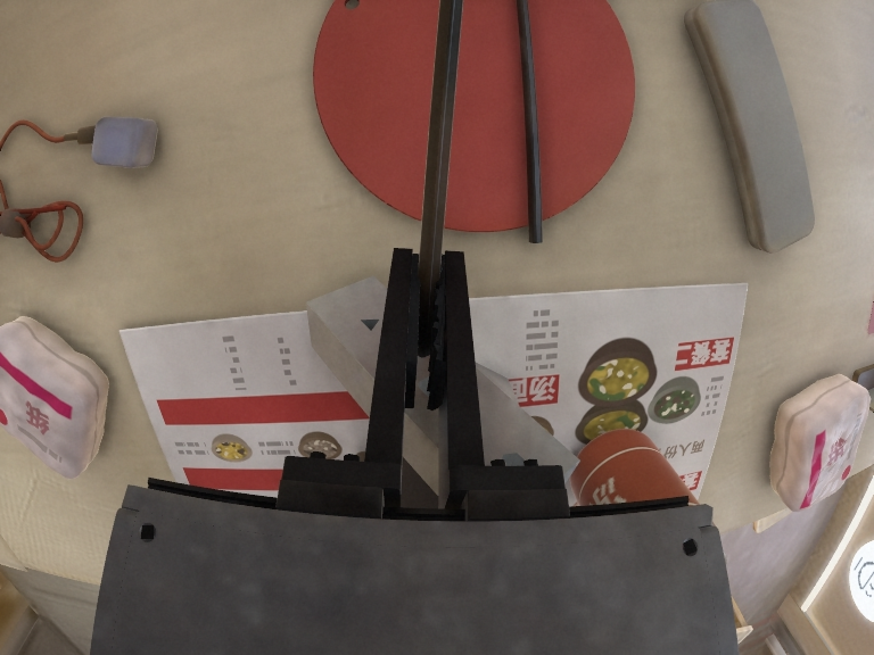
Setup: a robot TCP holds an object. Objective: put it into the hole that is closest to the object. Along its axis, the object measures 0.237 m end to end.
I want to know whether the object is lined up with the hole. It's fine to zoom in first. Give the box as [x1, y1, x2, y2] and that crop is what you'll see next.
[360, 280, 490, 410]
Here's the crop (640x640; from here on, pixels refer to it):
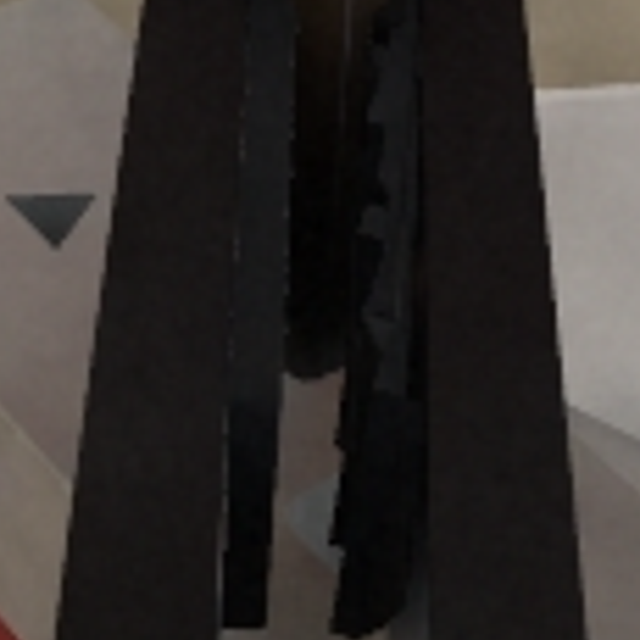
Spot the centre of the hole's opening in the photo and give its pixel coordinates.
(360, 521)
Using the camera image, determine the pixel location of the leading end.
(310, 351)
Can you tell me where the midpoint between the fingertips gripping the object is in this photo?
(326, 5)
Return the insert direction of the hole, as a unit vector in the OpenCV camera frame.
[-0.09, 0.74, 0.67]
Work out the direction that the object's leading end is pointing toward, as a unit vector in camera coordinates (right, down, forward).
[-0.08, 0.82, 0.56]
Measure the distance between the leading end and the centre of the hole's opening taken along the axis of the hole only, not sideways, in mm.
14.8
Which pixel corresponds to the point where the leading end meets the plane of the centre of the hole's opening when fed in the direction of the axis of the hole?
(296, 484)
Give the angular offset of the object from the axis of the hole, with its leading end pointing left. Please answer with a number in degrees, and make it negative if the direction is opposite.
-2
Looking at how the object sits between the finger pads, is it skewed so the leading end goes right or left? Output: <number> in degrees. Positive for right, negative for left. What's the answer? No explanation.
0
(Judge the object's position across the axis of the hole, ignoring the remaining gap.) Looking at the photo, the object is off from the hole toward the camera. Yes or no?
No
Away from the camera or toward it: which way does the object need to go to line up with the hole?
toward
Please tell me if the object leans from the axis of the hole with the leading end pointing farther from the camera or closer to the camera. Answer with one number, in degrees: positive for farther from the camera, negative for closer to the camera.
-7
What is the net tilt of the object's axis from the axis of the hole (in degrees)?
8
